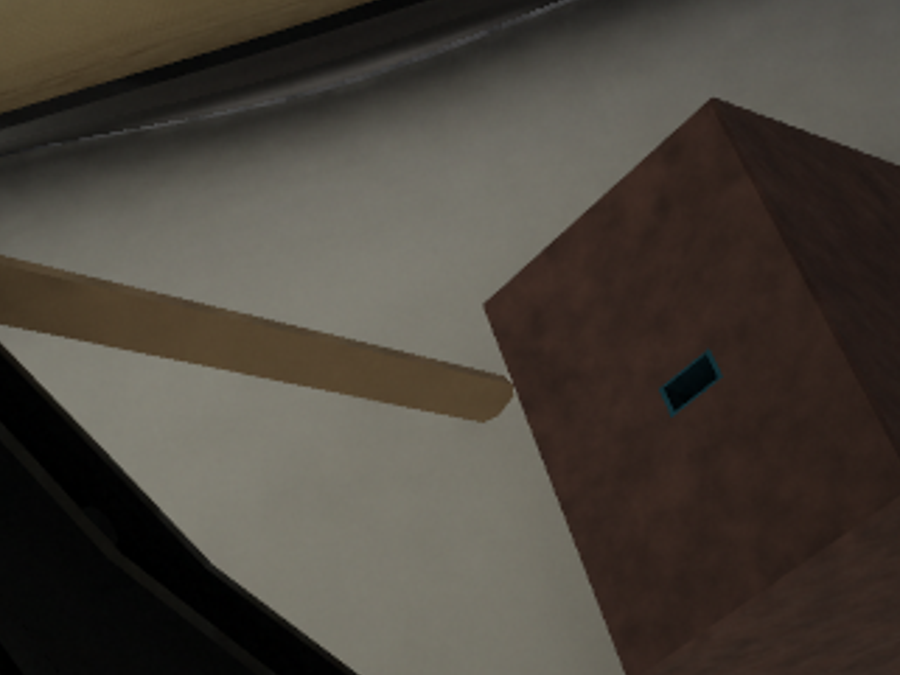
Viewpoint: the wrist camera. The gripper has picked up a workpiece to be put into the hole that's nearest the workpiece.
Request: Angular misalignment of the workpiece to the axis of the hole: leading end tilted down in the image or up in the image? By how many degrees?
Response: 0°
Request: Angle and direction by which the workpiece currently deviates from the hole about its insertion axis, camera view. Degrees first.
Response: 18° counterclockwise
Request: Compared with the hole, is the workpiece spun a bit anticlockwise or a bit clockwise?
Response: anticlockwise
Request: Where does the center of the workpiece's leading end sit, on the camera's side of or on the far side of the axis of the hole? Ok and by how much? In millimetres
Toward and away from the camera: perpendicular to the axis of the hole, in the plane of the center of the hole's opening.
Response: camera's side, 3.9 mm
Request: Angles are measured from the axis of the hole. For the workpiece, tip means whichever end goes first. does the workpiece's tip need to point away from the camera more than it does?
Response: no
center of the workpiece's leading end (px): [501, 401]
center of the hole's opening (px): [690, 383]
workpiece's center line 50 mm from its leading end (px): [160, 325]
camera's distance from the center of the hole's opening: 21.3 cm
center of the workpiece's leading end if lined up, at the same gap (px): [488, 330]
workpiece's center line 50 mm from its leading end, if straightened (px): [56, 295]
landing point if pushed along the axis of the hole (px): [706, 449]
